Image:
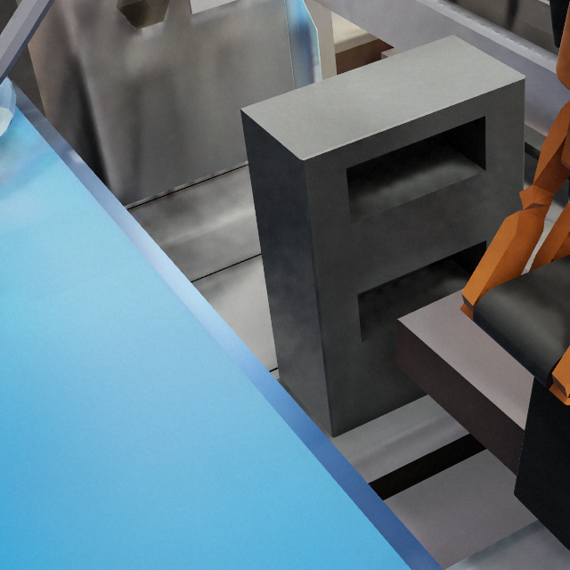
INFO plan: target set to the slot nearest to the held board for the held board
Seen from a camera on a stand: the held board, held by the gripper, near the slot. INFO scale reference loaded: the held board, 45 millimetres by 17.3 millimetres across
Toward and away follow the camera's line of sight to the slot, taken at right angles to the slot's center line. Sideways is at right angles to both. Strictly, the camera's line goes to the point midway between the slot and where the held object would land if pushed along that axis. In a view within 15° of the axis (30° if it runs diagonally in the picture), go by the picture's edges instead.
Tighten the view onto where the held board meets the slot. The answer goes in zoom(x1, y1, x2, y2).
zoom(250, 130, 570, 450)
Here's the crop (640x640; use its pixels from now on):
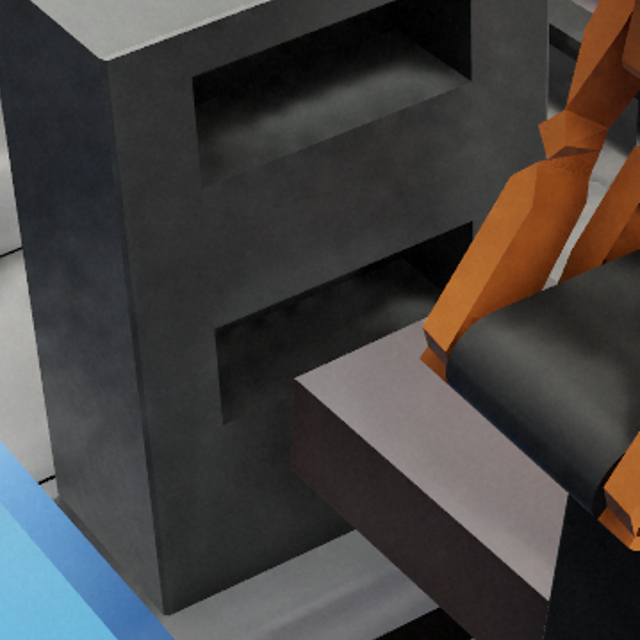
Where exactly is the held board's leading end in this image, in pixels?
(414,366)
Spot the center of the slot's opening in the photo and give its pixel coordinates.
(348,322)
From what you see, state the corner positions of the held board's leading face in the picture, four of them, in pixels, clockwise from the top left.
(294,378), (536,266), (525,356), (290,469)
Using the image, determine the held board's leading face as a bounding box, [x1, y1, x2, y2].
[290, 266, 536, 469]
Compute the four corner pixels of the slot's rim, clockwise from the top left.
(214,329), (472,220), (473,316), (222,425)
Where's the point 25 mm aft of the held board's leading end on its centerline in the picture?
(529,461)
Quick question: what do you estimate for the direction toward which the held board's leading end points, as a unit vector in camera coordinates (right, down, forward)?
[-0.55, -0.52, 0.66]
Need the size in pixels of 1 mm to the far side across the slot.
4.5
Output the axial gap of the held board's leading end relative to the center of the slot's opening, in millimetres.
14.8 mm
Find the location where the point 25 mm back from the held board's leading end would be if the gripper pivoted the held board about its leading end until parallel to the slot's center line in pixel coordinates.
(518,456)
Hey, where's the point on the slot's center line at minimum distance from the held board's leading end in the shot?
(404,371)
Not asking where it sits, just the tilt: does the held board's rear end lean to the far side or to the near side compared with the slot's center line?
far side
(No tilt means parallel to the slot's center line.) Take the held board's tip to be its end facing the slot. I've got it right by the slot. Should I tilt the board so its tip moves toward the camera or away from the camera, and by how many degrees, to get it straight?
Tip away from the camera, 6°
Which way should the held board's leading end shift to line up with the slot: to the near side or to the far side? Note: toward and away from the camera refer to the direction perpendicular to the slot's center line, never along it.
near side
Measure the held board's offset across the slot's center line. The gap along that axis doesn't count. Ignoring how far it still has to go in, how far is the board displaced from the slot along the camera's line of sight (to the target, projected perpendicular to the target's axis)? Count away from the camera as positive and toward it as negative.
+1.0 mm
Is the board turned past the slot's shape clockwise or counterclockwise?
clockwise
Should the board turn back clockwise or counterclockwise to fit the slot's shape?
counterclockwise
